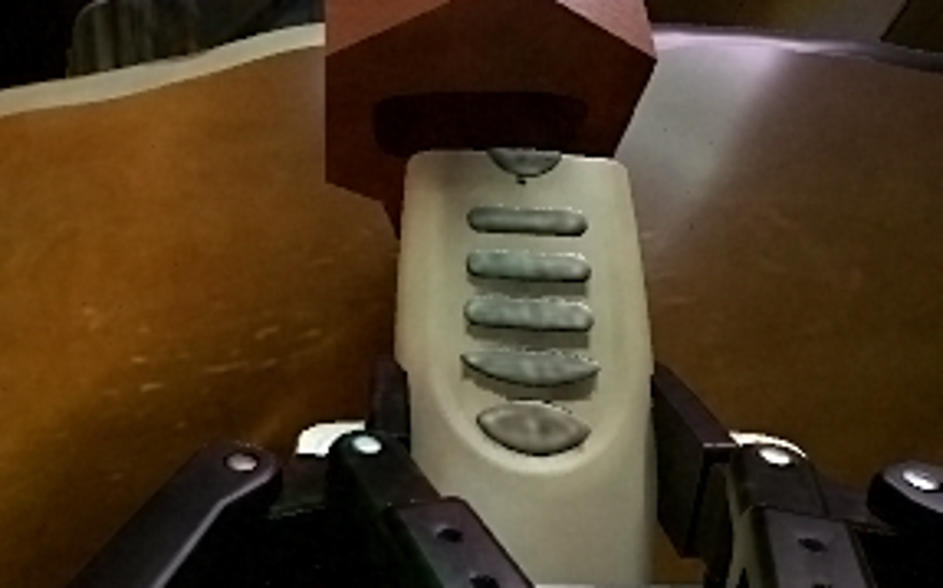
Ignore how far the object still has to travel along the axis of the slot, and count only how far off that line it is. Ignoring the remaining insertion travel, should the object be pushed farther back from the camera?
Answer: Yes.

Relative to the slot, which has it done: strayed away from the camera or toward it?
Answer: toward

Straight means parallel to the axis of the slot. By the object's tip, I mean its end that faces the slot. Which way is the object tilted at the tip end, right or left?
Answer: Right

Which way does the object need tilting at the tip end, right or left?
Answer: Left

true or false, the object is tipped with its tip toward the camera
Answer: true

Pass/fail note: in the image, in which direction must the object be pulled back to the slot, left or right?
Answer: Left

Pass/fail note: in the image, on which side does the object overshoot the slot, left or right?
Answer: Right

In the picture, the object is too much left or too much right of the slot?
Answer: Too much right
